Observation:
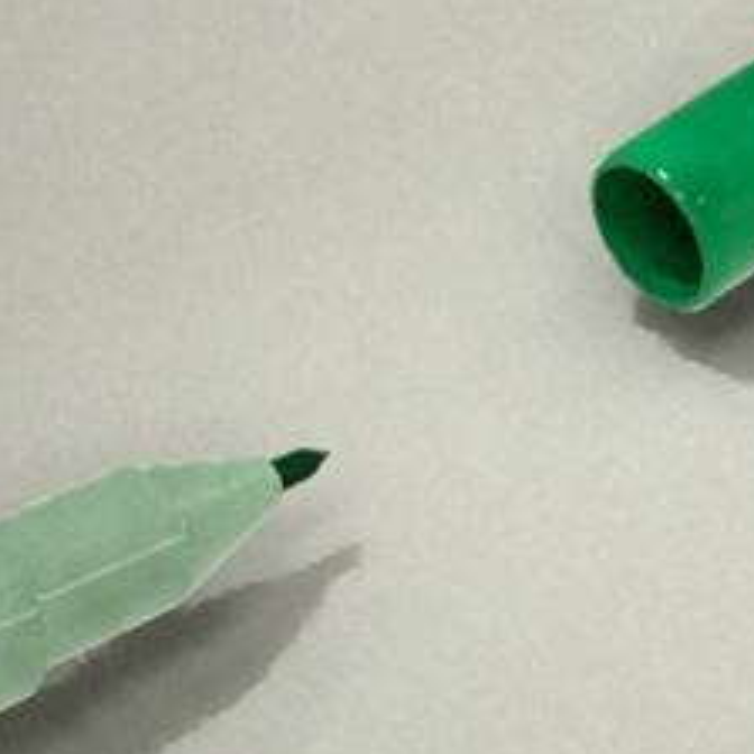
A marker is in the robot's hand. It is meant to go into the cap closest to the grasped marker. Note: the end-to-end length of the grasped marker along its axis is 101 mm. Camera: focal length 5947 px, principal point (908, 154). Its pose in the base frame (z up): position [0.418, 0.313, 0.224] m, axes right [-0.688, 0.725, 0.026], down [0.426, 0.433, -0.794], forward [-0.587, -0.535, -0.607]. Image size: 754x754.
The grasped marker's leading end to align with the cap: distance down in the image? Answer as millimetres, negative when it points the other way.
-0.4
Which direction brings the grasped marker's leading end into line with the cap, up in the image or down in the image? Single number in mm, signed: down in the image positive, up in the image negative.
-0.4
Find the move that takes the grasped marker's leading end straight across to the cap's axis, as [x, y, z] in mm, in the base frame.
[0.0, 0.1, 0.7]
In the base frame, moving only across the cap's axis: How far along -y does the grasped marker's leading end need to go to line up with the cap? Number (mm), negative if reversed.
-0.1
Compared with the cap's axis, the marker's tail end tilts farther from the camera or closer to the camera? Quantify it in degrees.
9 deg closer
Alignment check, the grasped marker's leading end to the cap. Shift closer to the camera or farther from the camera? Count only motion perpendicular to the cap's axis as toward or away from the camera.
Closer
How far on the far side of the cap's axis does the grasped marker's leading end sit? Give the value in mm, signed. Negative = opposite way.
0.6
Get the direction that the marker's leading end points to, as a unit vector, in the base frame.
[-0.99, -0.01, -0.15]
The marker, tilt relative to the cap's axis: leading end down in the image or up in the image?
Down
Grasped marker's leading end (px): (331, 450)
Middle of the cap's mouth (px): (649, 233)
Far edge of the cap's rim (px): (615, 255)
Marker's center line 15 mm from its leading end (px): (128, 544)
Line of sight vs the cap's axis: 58 deg
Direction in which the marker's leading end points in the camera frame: [0.67, -0.31, 0.67]
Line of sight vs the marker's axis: 54 deg
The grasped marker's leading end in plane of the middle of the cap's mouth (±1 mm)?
No
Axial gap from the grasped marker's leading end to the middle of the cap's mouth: 24.9 mm
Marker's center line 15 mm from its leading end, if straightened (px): (127, 584)
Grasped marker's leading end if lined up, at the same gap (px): (331, 441)
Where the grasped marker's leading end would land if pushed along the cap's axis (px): (648, 243)
